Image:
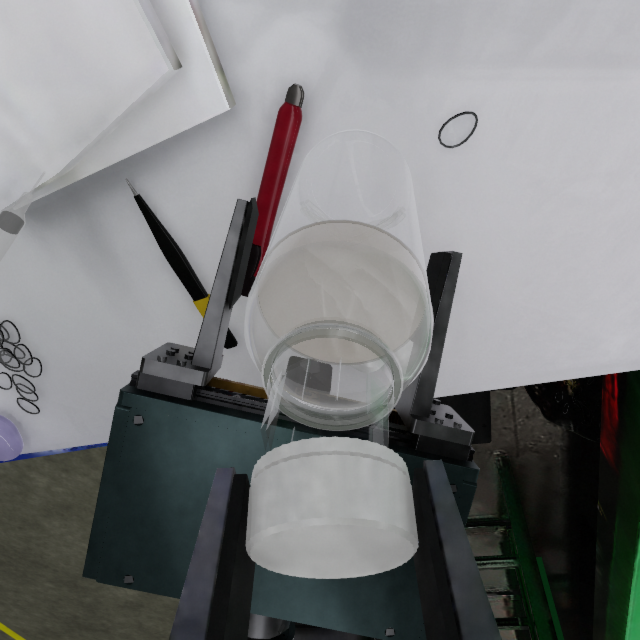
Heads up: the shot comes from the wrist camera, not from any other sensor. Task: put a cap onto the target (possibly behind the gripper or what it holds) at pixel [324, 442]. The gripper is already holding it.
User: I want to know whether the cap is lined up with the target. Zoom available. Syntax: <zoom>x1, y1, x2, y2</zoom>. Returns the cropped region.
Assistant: <zoom>150, 280, 440, 570</zoom>
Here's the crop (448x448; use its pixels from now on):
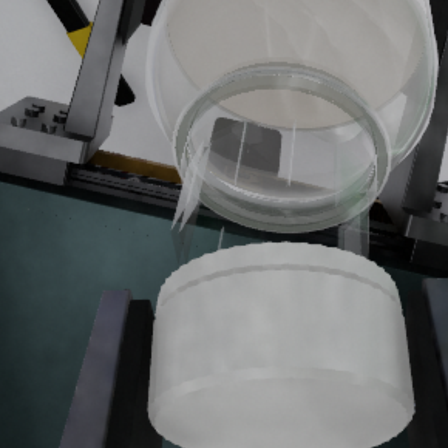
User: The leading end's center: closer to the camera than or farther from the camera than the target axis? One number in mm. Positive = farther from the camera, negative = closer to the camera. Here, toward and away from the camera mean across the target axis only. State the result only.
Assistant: +4
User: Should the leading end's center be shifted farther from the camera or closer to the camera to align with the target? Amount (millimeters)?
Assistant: 4 mm closer
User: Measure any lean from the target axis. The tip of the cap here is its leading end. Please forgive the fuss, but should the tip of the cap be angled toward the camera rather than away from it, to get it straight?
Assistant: No
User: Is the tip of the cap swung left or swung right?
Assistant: It's swung left.
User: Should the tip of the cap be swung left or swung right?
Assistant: It should be swung right.
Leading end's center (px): [278, 302]
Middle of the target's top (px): [269, 251]
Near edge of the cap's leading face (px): [288, 241]
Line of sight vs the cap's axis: 64.7°
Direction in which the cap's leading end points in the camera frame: [-0.01, -0.73, 0.69]
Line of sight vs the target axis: 50.8°
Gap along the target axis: 7 mm
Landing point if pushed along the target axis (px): [281, 267]
